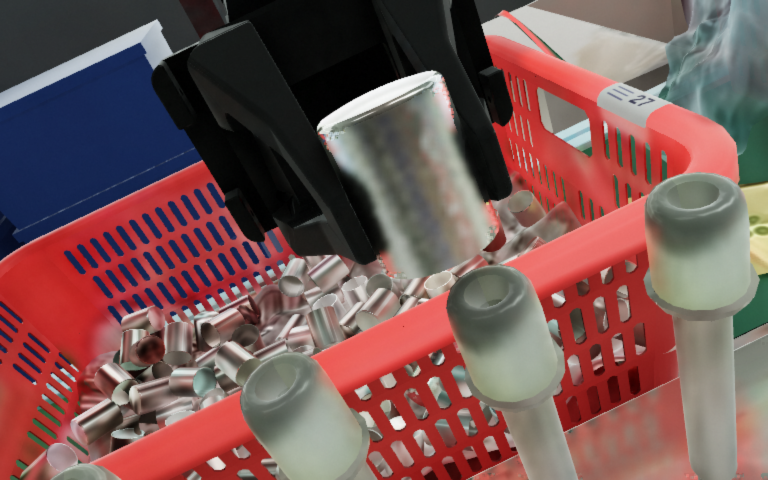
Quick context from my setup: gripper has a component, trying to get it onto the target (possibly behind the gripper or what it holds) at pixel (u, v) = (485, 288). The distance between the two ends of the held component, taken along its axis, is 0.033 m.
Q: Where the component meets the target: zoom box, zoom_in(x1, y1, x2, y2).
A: zoom_in(250, 0, 630, 380)
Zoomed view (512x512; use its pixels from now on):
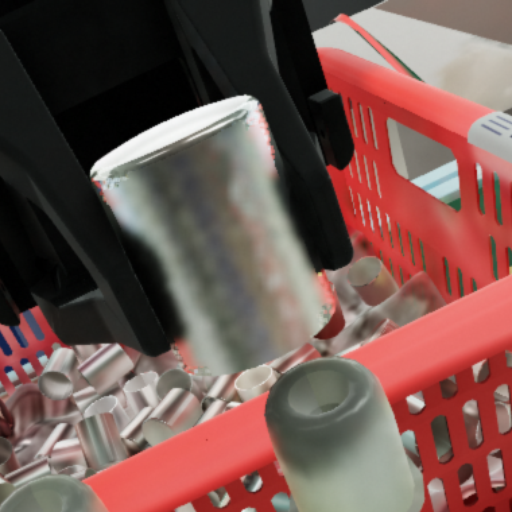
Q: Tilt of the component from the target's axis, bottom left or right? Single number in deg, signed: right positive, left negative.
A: 2
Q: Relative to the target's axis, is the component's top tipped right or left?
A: left
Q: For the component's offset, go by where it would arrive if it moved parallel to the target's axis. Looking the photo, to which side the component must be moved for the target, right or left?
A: Right
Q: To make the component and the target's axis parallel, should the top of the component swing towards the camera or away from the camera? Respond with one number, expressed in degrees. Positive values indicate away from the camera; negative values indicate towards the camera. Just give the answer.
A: -12
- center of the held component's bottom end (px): [255, 329]
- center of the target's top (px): [317, 388]
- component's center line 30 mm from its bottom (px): [176, 145]
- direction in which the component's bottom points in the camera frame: [0.40, 0.85, 0.34]
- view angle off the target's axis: 50°
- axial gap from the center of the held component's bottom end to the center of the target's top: 15.5 mm
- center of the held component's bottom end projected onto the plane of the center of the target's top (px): [284, 401]
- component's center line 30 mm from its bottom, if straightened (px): [184, 154]
